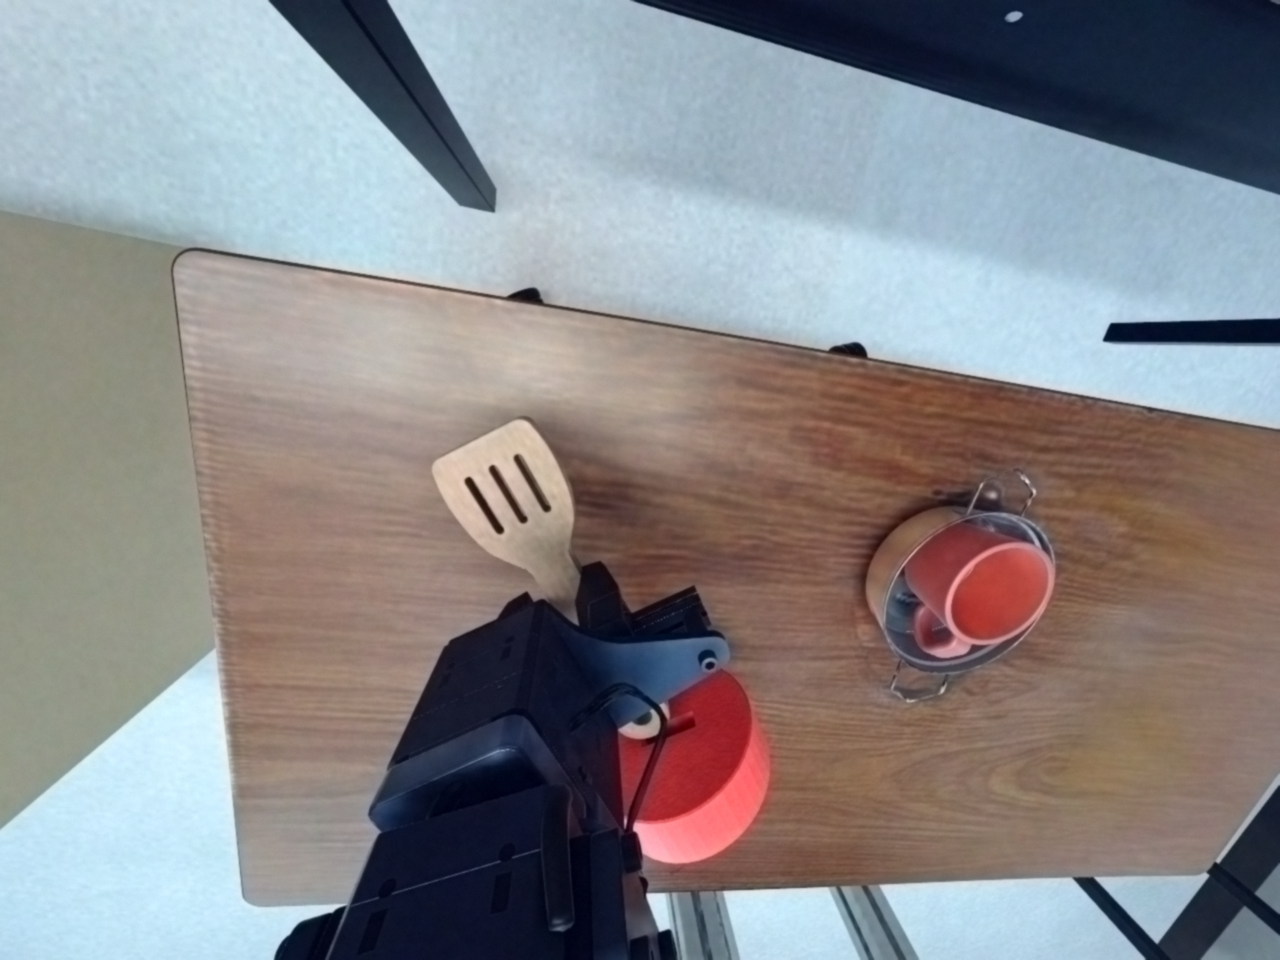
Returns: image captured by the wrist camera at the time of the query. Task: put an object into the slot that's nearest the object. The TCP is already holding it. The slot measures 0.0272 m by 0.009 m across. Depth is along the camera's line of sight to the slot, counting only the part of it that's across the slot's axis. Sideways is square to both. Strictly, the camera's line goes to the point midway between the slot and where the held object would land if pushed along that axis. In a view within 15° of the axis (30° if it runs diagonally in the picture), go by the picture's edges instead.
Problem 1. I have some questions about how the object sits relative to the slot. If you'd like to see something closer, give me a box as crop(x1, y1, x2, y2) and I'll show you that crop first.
crop(600, 660, 740, 800)
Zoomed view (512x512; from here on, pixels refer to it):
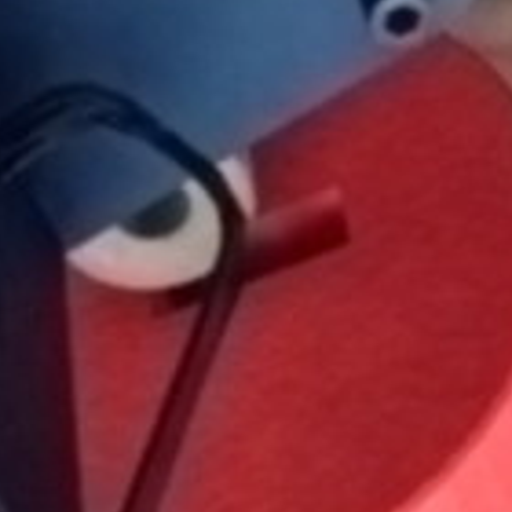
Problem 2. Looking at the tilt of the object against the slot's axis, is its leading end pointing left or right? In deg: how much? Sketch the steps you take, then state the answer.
Leading end at (192,257)
10 mm back along its center line: (159,203)
If it were straight, that would be at (161,202)
The difference has a component of 1.3 px left
At about 8.32 px/mm, that's 1.3 / 8.32 = 0.2 mm
Its back end leans asin(0.2 / 10) = 1° that way, so its leading end points right
=> 1° right
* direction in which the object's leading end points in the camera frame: [0.41, 0.85, 0.32]
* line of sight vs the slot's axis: 44°
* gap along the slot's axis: 4.7 mm
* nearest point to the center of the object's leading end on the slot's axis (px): (232,227)
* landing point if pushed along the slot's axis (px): (206,282)
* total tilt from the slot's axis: 1°
